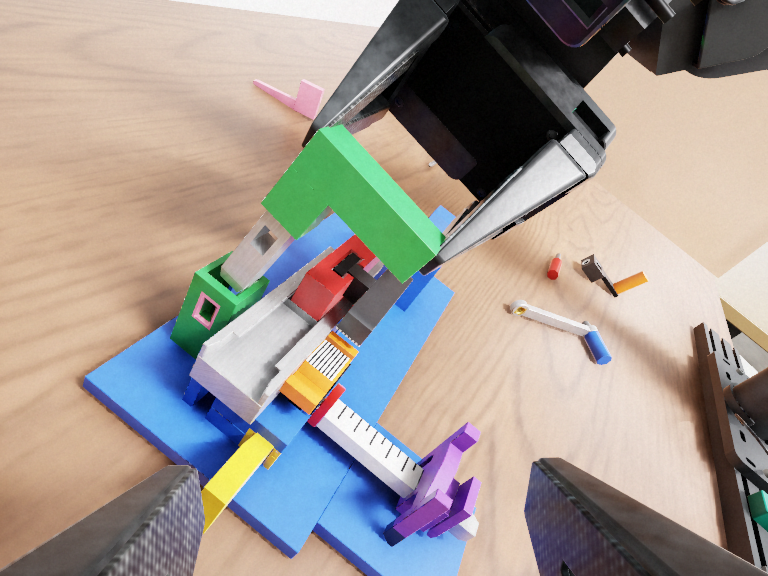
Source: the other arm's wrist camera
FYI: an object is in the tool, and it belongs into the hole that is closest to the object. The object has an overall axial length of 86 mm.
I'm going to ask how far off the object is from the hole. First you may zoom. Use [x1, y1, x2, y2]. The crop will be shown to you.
[160, 180, 310, 330]
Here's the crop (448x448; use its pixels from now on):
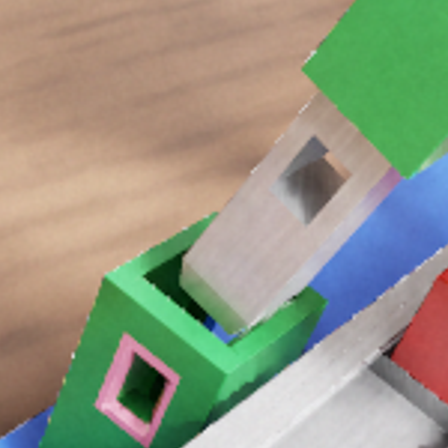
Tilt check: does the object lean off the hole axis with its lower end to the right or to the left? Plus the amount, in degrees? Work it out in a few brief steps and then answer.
Lower end at (225, 296)
50 mm back along its center line: (403, 87)
If it were straight, that would be at (340, 46)
The difference has a component of 74.4 px to the right
At about 7.72 px/mm, that's 74.4 / 7.72 = 9.6 mm
Its top leans asin(9.6 / 50) = 11° that way, so its lower end points to the left
Answer: 11° left
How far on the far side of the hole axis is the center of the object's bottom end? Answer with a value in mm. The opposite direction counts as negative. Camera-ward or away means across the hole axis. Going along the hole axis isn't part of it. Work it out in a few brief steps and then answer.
Lower end at (225, 296), hole at (222, 287)
Gap along the axis ≈ 1.8 mm
Pushed straight in, it lands at (221, 304)
Its miss has a component of 15.0 px nearer to the camera
Scale that way ≈ 4.47 px/mm
Offset = 15.0 / 4.47 = 3.4 mm
Answer: -3.4
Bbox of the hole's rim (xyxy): [145, 235, 294, 344]
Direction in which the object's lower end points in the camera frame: [-0.64, 0.55, 0.53]
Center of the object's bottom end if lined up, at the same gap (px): (225, 280)
